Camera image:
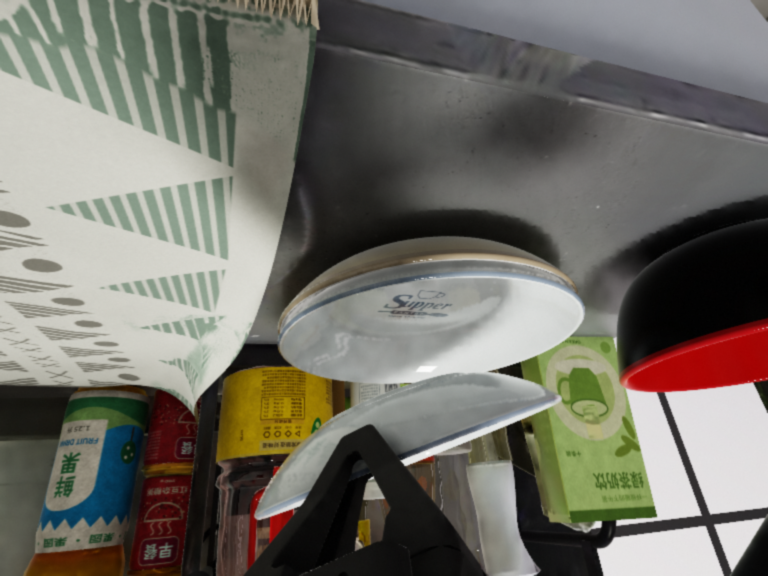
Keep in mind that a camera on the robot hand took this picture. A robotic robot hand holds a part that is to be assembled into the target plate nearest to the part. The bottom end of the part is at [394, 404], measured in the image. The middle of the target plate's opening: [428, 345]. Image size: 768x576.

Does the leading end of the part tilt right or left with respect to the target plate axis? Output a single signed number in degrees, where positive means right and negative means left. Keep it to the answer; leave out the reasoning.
-15
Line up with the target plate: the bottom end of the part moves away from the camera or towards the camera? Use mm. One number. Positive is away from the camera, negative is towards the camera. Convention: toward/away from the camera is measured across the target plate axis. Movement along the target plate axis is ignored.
26.2
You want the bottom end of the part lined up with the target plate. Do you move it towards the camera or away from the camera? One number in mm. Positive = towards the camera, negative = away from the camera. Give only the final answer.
-26.2
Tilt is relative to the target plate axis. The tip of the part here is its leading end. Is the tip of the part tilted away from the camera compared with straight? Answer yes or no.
no
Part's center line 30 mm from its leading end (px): [413, 457]
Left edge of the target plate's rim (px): [289, 359]
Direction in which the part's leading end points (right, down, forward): [-0.33, -0.86, 0.39]
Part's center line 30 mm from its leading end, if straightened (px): [398, 460]
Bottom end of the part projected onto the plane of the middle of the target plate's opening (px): [388, 336]
